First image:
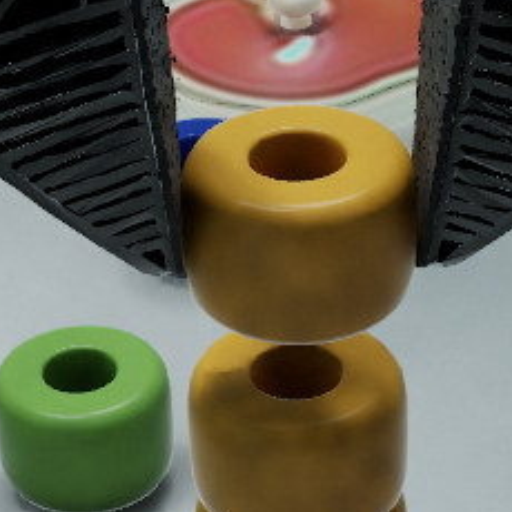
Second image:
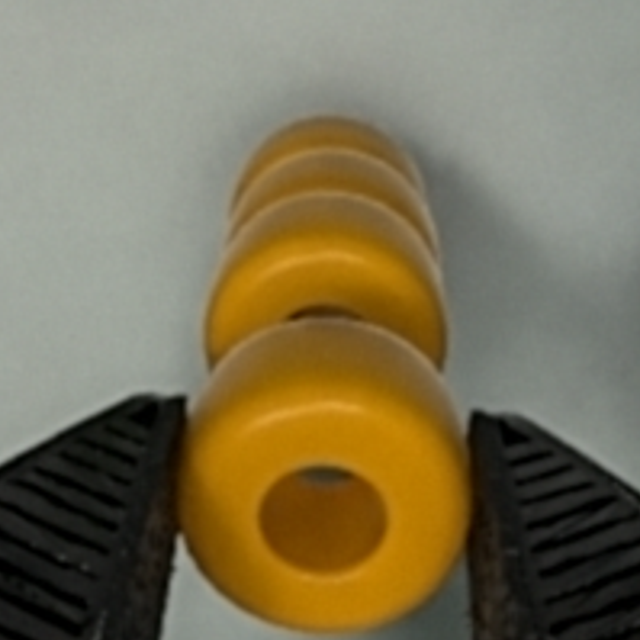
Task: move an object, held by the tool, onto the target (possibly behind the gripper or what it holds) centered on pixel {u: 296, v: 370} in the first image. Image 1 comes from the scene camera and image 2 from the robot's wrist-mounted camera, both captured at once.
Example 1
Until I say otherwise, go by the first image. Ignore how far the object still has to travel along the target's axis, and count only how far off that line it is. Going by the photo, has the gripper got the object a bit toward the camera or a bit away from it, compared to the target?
A bit toward the camera, 2.5 mm.
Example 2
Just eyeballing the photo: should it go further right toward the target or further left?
It should go further left.
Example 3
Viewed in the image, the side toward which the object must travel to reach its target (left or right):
Left
